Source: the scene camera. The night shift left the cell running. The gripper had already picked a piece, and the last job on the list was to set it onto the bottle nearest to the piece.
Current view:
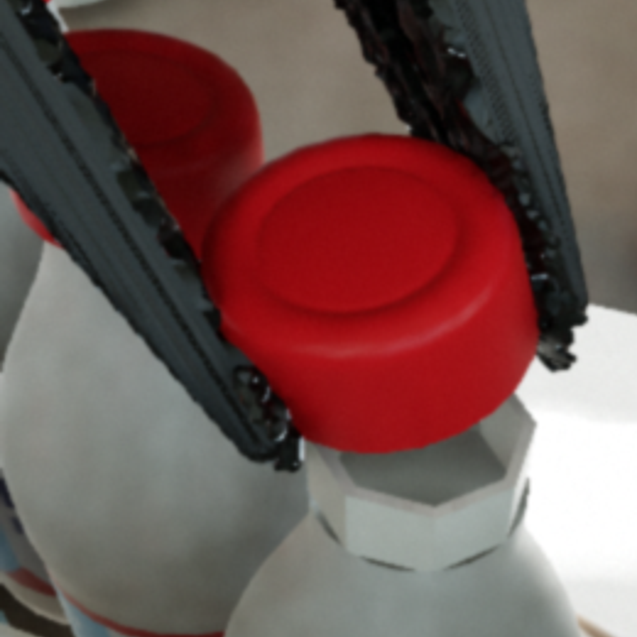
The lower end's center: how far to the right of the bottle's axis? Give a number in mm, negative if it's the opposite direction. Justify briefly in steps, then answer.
Lower end at (395, 333), bottle at (425, 426)
Gap along the axis ≈ 10.8 mm
Pushed straight on, it lands at (393, 399)
Its miss has a component of 33.3 px left
Scale that way ≈ 9.65 px/mm
Offset = 33.3 / 9.65 = 3.5 mm
Final answer: -3.5
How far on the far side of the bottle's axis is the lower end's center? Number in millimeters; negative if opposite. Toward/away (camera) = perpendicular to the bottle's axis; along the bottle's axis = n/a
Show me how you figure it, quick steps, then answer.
Lower end at (395, 333), bottle at (425, 426)
Gap along the axis ≈ 10.8 mm
Pushed straight on, it lands at (393, 399)
Its miss has a component of 25.0 px to the far side
Scale that way ≈ 7.12 px/mm
Offset = 25.0 / 7.12 = 3.5 mm
Final answer: 3.5
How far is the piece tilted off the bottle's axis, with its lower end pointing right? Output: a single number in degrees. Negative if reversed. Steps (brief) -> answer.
Lower end at (395, 333)
10 mm back along its center line: (369, 266)
If it were straight, that would be at (397, 261)
The difference has a component of 27.7 px left
At about 11.22 px/mm, that's 27.7 / 11.22 = 2.5 mm
Its back end leans asin(2.5 / 10) = 14° that way, so its lower end points right
Final answer: 14
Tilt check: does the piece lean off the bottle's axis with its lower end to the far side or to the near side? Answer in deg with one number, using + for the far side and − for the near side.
4
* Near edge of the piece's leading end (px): (391, 452)
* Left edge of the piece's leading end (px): (245, 343)
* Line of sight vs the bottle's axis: 38°
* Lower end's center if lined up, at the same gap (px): (429, 361)
